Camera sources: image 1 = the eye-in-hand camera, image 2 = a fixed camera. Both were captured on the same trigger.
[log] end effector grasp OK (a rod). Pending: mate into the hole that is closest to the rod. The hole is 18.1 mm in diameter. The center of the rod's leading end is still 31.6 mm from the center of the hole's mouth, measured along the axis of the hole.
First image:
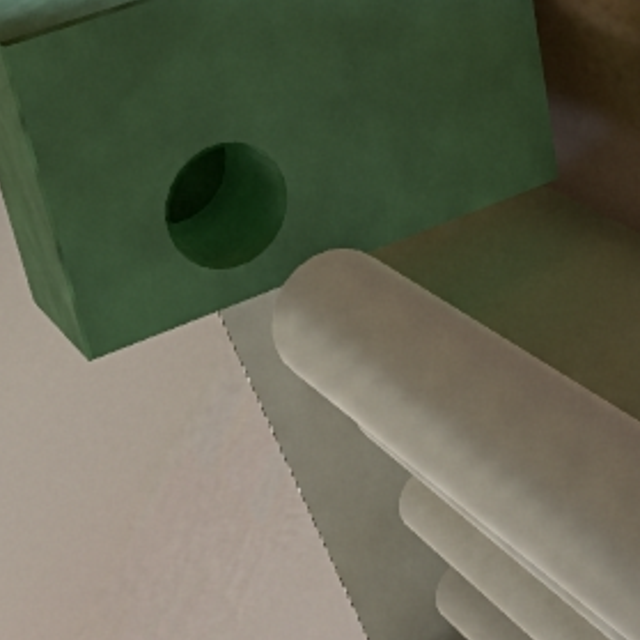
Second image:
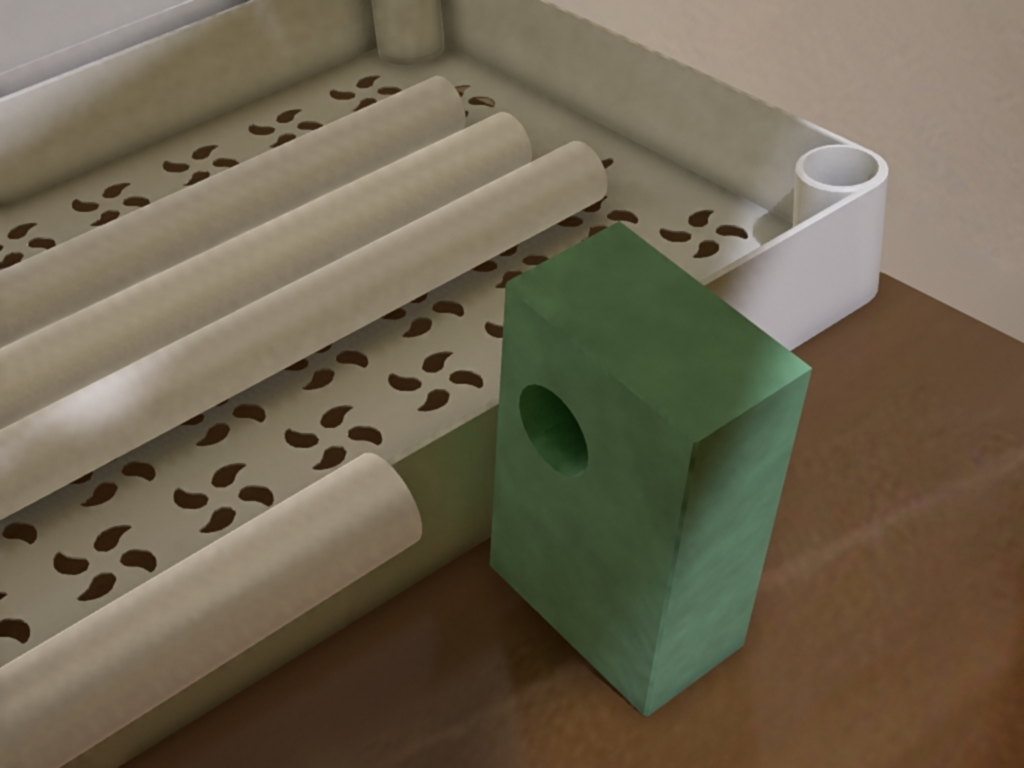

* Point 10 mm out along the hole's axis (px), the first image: (256, 226)
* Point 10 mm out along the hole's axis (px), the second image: (509, 457)
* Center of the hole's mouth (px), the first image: (227, 206)
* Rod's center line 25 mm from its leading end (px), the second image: (266, 573)
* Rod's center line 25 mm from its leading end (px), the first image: (434, 385)
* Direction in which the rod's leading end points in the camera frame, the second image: [0.76, -0.45, 0.47]
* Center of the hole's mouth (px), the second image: (553, 431)
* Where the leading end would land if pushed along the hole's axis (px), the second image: (532, 413)

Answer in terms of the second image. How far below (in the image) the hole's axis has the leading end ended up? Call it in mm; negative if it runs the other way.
-4.5
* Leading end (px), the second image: (390, 497)
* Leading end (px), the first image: (334, 315)

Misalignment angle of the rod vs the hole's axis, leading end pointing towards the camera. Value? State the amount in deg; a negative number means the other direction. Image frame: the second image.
0
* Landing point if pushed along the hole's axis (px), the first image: (235, 241)

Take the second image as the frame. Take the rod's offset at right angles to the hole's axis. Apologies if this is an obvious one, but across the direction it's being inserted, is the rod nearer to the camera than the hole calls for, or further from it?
further

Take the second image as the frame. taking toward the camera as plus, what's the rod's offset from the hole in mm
-2.9 mm

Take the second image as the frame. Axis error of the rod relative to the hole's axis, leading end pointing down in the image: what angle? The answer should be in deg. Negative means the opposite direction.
-1

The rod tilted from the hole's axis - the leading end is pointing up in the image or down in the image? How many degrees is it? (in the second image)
1° up
